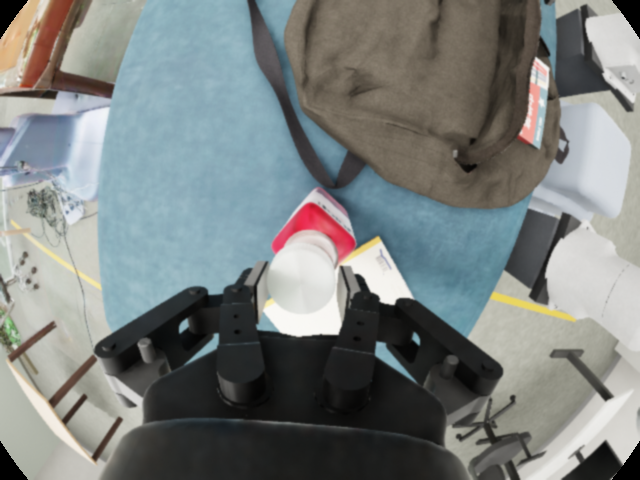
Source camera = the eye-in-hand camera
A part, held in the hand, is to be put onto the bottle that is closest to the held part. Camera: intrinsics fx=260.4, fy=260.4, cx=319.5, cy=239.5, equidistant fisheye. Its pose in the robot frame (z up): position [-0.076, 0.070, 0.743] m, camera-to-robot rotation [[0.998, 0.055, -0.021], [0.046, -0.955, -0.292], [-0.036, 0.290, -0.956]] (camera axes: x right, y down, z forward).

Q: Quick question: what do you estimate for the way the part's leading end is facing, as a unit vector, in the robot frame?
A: [-0.06, -0.09, -0.99]
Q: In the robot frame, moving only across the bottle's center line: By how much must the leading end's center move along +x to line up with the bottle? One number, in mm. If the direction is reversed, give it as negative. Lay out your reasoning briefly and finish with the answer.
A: Move right ≈ 2.6 mm, along [0.99, -0.17, 0.00]
Move to the far side ≈ -2.4 mm, along [-0.17, -0.99, 0.00]
x: 2.6 × 0.99 + -2.4 × -0.17 = 3.0 mm
Answer: 3.0
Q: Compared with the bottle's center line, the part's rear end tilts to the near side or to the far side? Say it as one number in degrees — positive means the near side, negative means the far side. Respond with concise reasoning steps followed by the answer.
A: If it were straight, the part would be seen about 25° from end-on
It's seen about 19° from end-on
Its rear end leans 25 - 19 = 6° to the near side, so its leading end points to the far side
Answer: 6
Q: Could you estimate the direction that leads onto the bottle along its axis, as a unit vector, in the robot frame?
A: [0.00, 0.00, -1.00]
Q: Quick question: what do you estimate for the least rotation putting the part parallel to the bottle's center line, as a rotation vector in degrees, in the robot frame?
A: [5, -3, 0]
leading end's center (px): [302, 273]
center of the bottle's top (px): [307, 268]
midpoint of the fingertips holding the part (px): [303, 281]
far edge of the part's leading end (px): [296, 302]
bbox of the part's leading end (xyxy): [270, 242, 334, 302]
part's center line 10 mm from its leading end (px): [301, 279]
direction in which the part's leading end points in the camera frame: [-0.03, -0.20, 0.98]
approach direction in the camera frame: [0.04, -0.29, 0.96]
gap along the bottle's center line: 4.8 mm
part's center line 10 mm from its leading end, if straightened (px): [300, 280]
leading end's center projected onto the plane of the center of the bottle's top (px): [303, 270]
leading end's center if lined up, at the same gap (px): [307, 271]
